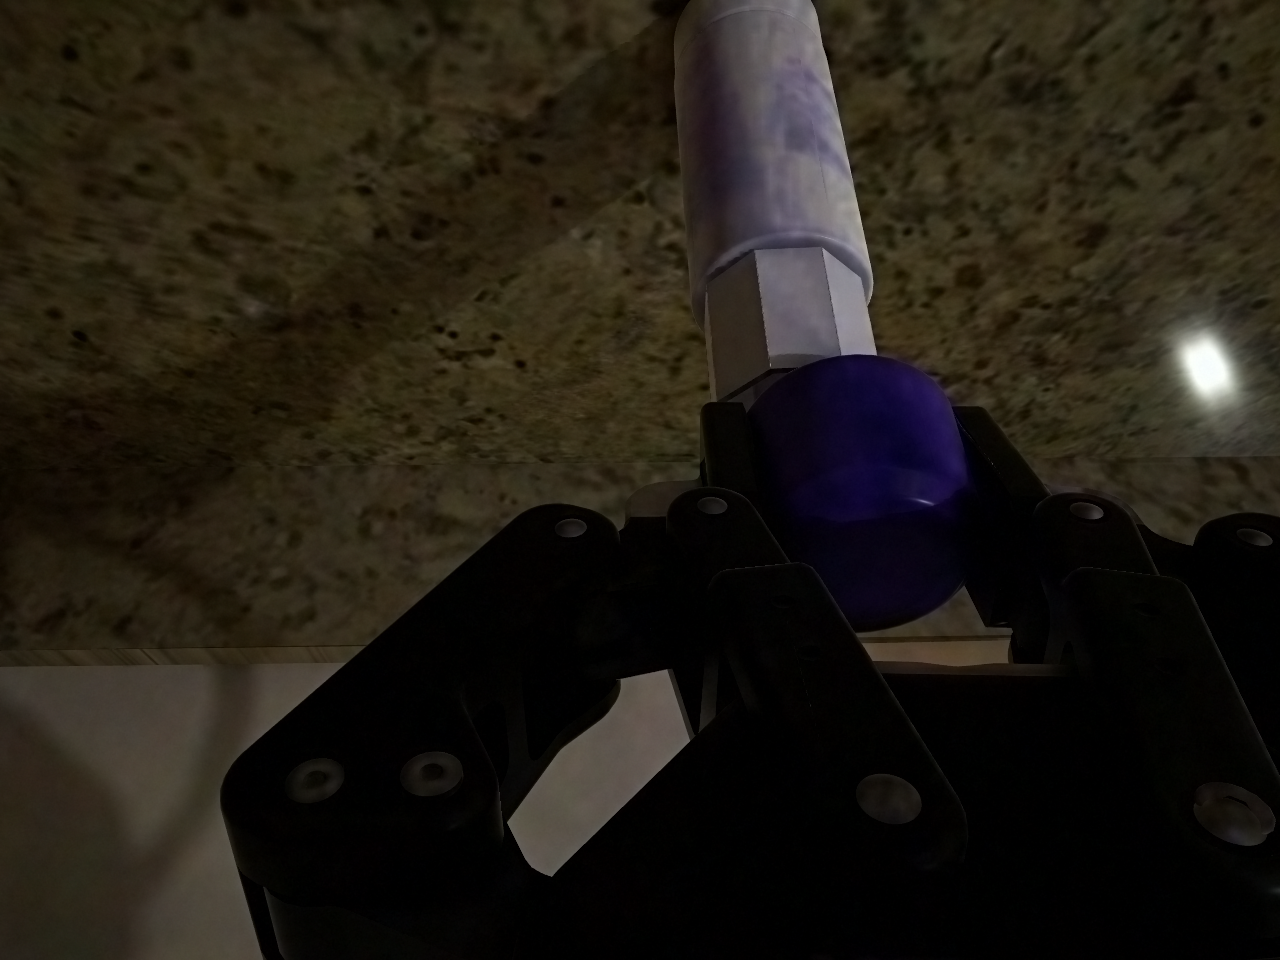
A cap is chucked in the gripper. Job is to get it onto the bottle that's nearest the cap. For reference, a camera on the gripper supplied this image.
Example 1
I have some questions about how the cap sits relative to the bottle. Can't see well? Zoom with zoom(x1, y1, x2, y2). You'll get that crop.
zoom(650, 230, 1140, 720)
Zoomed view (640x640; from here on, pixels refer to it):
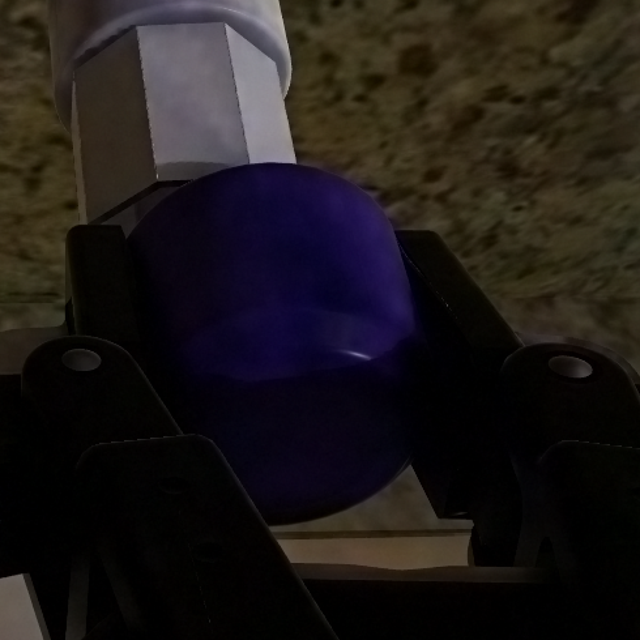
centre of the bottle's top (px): [192, 245]
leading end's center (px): [252, 266]
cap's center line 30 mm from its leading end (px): [288, 441]
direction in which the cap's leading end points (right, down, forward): [0.01, -0.71, 0.71]
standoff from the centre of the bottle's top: 6.7 mm
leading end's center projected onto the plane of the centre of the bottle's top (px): [245, 224]

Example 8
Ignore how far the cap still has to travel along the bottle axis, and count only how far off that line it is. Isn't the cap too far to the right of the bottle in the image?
Yes

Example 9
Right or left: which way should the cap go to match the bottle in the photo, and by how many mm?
Left, 7.3 mm

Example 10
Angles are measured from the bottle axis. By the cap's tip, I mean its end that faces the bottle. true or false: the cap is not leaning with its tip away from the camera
false

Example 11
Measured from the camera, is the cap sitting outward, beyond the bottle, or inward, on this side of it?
Inward

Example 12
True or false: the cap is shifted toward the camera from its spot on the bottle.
True
